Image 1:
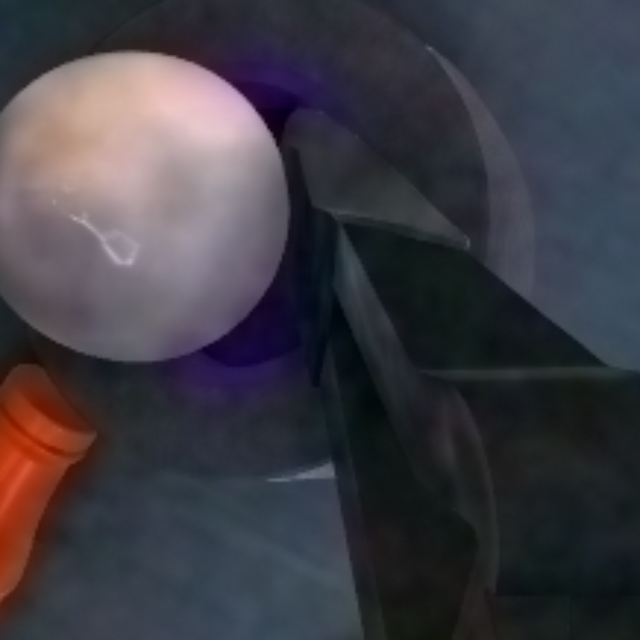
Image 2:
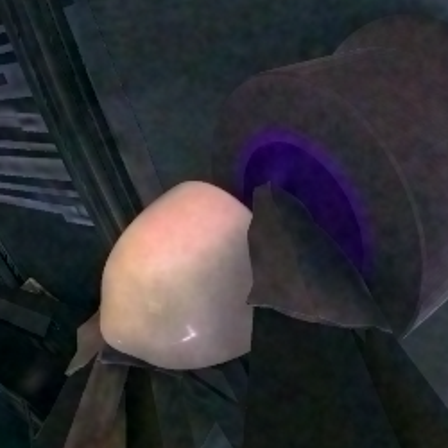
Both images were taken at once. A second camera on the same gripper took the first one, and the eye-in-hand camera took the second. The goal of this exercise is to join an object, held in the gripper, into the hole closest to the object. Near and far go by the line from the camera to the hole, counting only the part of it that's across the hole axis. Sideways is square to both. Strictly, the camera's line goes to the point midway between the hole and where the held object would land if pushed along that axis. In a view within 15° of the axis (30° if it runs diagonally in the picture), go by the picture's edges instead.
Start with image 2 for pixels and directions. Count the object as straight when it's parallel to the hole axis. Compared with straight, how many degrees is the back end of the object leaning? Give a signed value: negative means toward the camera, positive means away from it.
-7.4°
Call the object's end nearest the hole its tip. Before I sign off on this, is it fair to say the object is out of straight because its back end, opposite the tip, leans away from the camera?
No
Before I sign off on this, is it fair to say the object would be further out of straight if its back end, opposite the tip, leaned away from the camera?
No
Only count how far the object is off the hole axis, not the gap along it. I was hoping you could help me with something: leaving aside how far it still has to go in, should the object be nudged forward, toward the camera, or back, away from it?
forward
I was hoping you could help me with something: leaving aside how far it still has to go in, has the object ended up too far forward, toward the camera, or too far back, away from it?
back
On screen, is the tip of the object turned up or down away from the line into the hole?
up
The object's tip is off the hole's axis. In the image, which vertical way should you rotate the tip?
Down
